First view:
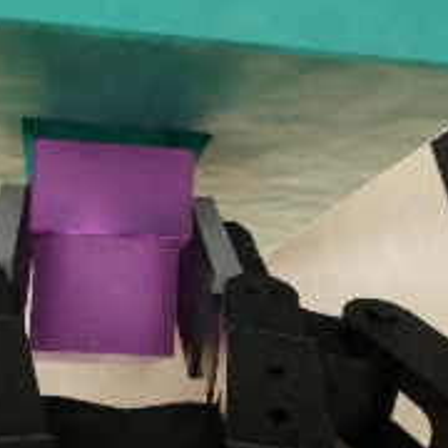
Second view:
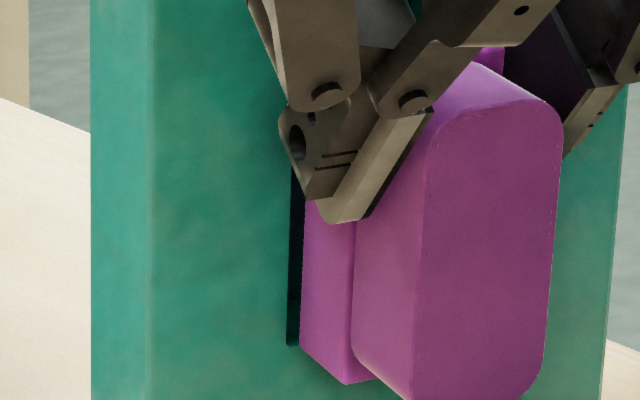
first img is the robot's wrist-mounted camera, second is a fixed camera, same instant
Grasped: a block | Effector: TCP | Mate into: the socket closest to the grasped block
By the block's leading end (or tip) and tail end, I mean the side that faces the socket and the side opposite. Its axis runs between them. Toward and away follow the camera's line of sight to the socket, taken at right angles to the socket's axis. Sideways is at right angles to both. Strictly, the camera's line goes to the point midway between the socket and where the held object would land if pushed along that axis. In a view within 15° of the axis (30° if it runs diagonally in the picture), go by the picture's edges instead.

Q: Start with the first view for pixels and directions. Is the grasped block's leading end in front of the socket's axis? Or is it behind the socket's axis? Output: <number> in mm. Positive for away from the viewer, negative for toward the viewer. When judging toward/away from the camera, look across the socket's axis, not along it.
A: 2.8

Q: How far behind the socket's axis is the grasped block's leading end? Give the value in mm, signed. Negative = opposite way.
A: 2.8

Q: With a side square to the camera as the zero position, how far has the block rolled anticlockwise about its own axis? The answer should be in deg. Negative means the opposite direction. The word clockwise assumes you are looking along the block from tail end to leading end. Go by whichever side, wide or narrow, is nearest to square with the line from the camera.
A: -3

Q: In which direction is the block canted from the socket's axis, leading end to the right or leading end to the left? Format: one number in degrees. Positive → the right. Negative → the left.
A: -1

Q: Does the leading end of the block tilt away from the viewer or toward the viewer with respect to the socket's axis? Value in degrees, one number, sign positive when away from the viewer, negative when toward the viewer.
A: -1

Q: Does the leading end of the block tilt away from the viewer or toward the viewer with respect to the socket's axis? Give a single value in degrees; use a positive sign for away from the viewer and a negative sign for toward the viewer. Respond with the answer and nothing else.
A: -1
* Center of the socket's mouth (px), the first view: (105, 177)
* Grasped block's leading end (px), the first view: (103, 185)
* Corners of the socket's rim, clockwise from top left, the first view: (21, 116), (214, 133), (161, 218), (28, 208)
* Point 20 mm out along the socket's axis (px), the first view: (99, 265)
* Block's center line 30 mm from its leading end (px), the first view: (97, 317)
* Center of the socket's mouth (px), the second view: (374, 168)
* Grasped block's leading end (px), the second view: (376, 184)
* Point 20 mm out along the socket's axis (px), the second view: (427, 204)
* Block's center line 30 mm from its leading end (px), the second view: (459, 243)
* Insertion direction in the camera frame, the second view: [-0.46, -0.34, 0.82]
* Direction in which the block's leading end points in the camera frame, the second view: [-0.48, -0.36, 0.80]
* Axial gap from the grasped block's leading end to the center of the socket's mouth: 1.0 mm
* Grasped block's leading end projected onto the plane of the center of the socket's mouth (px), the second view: (373, 182)
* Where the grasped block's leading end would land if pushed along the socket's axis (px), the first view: (103, 181)
